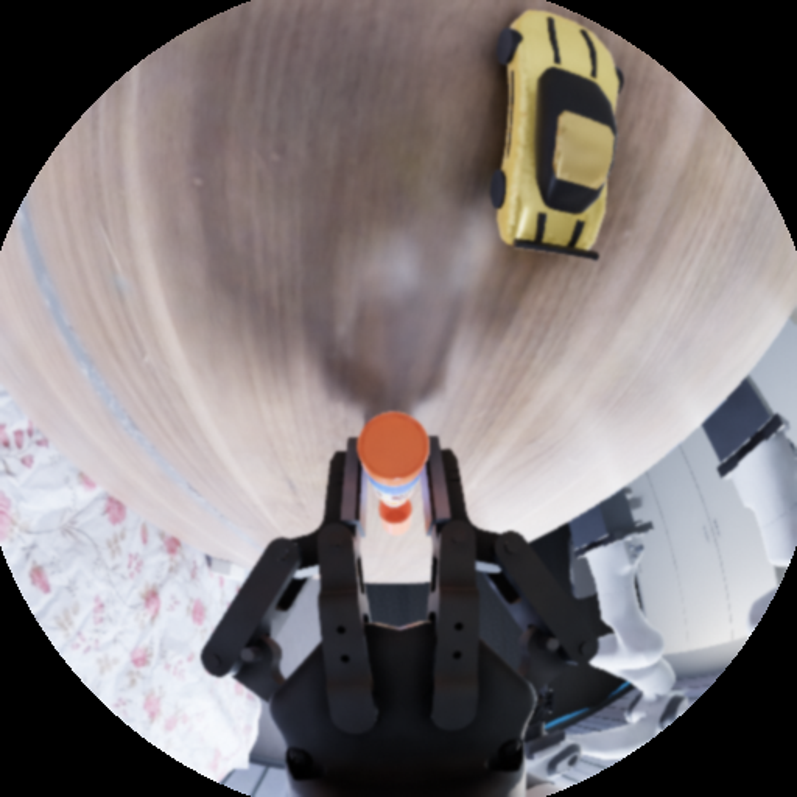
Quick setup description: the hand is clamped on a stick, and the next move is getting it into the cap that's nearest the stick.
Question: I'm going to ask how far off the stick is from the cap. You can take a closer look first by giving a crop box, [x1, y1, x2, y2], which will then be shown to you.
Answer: [320, 380, 480, 540]
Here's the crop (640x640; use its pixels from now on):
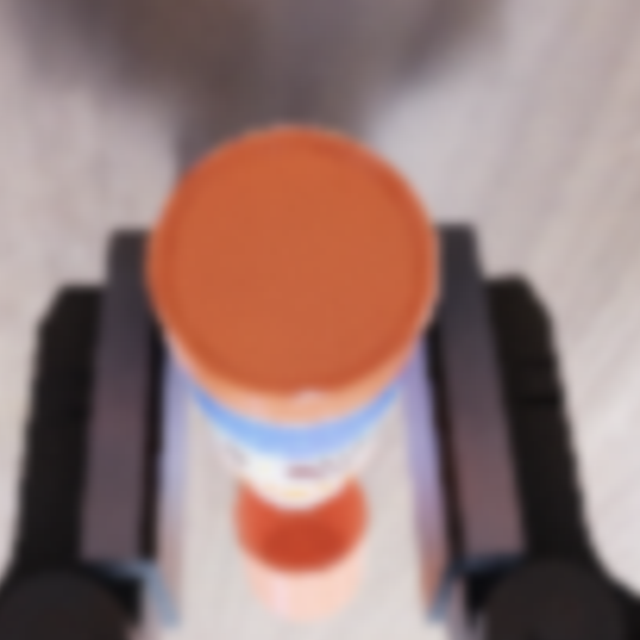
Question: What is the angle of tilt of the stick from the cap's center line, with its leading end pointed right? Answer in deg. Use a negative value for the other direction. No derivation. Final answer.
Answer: 0
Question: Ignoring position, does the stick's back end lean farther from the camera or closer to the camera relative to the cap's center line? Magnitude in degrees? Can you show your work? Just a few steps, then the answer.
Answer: If it were straight, the stick would be seen about 22° from end-on
It's seen about 8° from end-on
Its back end leans 22 - 8 = 14° closer to the camera, so its leading end points farther from the camera
So: closer, 14°
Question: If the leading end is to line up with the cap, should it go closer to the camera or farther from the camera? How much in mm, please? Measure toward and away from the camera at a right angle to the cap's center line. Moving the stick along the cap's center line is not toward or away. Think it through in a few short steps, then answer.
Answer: Leading end at (295, 447), cap at (300, 513)
Gap along the axis ≈ 23.5 mm
Pushed straight in, it lands at (298, 493)
Its miss has a component of 19.2 px farther from the camera
Scale that way ≈ 4.91 px/mm
Offset = 19.2 / 4.91 = 3.9 mm
So: closer, 3.9 mm
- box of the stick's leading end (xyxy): [234, 389, 356, 506]
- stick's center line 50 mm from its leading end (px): (295, 393)
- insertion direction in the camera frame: [0.01, 0.65, 0.76]
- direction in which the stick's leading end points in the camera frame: [-0.01, 0.45, 0.90]
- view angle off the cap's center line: 19°
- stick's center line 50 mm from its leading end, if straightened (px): (286, 305)
